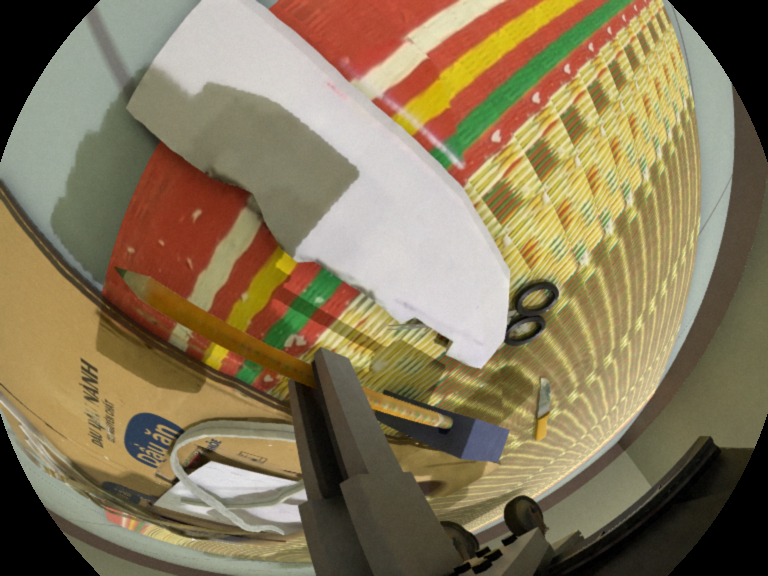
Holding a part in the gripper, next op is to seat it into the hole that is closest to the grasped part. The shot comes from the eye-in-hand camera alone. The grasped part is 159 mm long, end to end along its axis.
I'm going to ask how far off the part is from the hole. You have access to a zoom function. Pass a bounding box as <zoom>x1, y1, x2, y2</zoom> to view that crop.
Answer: <zoom>400, 390, 500, 490</zoom>
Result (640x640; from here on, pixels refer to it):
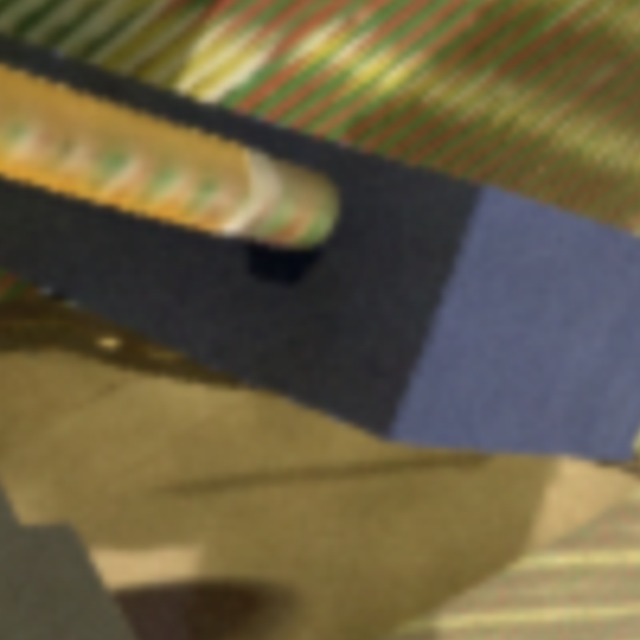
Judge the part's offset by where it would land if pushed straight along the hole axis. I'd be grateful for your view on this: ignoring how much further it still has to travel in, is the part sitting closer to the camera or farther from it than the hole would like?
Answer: closer
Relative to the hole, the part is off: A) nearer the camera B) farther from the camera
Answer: A
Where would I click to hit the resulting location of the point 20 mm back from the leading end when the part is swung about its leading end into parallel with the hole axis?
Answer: (167, 168)
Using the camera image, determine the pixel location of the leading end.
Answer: (310, 212)
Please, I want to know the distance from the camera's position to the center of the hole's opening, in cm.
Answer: 16.1 cm
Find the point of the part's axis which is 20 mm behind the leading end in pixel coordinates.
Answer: (168, 172)
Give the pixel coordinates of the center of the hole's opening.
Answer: (284, 238)
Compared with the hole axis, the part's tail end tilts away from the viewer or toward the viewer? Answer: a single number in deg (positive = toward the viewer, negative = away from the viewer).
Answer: +0.4
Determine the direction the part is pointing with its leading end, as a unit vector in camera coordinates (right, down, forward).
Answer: [0.70, 0.49, 0.52]
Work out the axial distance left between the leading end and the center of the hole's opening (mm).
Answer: 2.7 mm
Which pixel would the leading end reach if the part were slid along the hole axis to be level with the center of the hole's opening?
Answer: (326, 216)
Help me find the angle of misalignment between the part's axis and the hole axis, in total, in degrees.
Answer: 0.9°
